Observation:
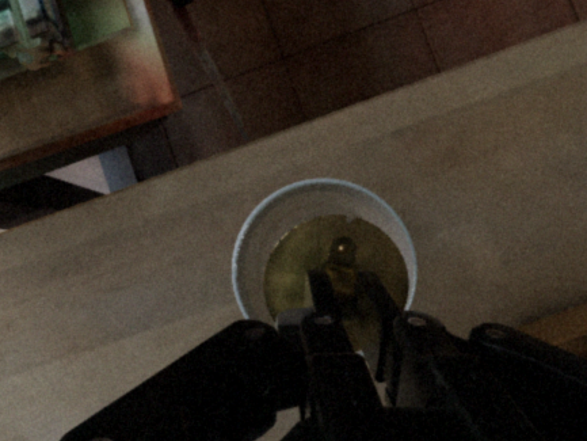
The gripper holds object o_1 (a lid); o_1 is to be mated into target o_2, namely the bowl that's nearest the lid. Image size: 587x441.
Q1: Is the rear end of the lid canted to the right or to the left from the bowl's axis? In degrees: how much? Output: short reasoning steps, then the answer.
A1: Leading end at (334, 285)
20 mm back along its center line: (338, 299)
If it were straight, that would be at (337, 288)
The difference has a component of 0.7 px to the right
At about 2.7 px/mm, that's 0.7 / 2.7 = 0.3 mm
Its rear end leans asin(0.3 / 20) = 1° that way, so its leading end points to the left
=> right, 1°
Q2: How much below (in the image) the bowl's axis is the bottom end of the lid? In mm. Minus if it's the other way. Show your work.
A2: Leading end at (334, 285), bowl at (323, 270)
Gap along the axis ≈ 27.7 mm
Pushed straight in, it lands at (332, 281)
Its miss has a component of 10.8 px toward the bottom of the picture
Scale that way ≈ 2.12 px/mm
Offset = 10.8 / 2.12 = 5.1 mm
=> 5.1
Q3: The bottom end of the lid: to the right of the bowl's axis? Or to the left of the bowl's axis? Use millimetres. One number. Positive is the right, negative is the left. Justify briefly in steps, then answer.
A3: Leading end at (334, 285), bowl at (323, 270)
Gap along the axis ≈ 27.7 mm
Pushed straight in, it lands at (332, 281)
Its miss has a component of 8.3 px to the right
Scale that way ≈ 2.12 px/mm
Offset = 8.3 / 2.12 = 3.9 mm
=> 3.9
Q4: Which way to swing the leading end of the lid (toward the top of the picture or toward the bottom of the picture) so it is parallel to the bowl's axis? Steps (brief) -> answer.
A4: Leading end at (334, 285)
20 mm back along its center line: (338, 299)
If it were straight, that would be at (337, 288)
The difference has a component of 11.3 px toward the bottom of the picture
At about 2.7 px/mm, that's 11.3 / 2.7 = 4.2 mm
Its rear end leans asin(4.2 / 20) = 12° that way, so its leading end points toward the top of the picture
=> down
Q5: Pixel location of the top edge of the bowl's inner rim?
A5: (323, 183)
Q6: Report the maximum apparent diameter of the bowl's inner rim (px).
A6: 177 px
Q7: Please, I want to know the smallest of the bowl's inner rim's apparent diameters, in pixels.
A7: 174 px
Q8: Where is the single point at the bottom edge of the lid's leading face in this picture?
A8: (334, 353)
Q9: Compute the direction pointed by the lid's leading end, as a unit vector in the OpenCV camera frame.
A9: [0.08, -0.15, 0.99]
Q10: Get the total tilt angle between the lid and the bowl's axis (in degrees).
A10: 12°
